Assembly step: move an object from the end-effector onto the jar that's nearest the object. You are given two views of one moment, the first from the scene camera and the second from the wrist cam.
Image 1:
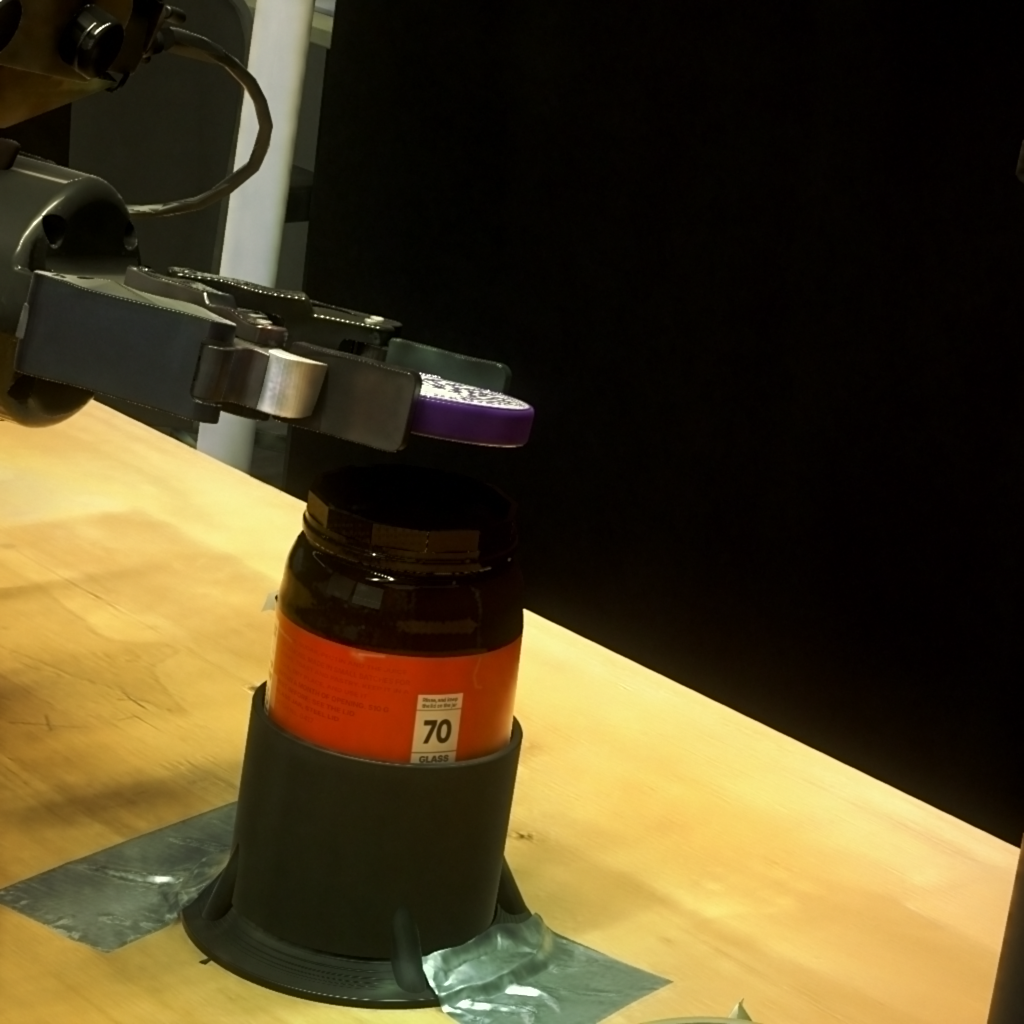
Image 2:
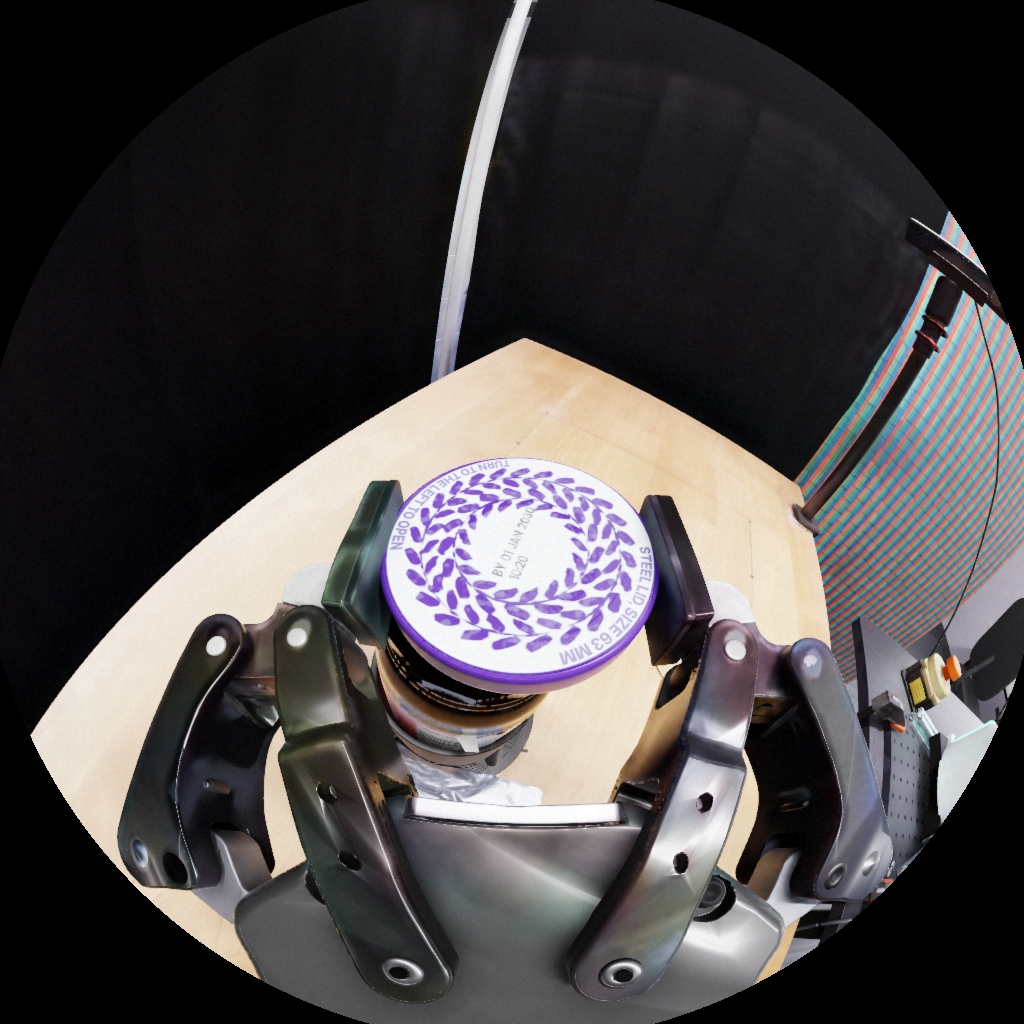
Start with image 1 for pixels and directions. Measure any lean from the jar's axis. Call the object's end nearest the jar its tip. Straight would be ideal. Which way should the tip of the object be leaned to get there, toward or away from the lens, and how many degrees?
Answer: Away from the lens, 9.6°
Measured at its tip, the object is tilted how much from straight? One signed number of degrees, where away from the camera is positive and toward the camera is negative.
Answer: -9.6°
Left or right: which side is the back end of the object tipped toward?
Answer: Right
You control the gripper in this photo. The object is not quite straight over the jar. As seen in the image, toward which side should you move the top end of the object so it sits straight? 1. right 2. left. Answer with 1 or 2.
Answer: 2
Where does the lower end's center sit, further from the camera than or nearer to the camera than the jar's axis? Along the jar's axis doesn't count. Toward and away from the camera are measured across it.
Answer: nearer
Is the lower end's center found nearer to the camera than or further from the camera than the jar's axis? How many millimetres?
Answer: 4.9 mm nearer
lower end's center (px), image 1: (411, 418)
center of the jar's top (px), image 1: (414, 496)
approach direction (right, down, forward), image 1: [-0.12, 0.94, 0.31]
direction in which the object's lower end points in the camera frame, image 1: [-0.21, 0.97, 0.14]
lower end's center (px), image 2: (519, 567)
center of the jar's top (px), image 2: (482, 604)
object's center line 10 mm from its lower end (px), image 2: (521, 541)
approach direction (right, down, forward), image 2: [-0.22, 0.67, 0.71]
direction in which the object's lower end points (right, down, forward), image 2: [-0.03, 0.71, 0.71]
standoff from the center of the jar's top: 24.0 mm
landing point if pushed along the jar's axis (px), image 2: (500, 610)
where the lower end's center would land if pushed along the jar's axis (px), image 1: (402, 500)
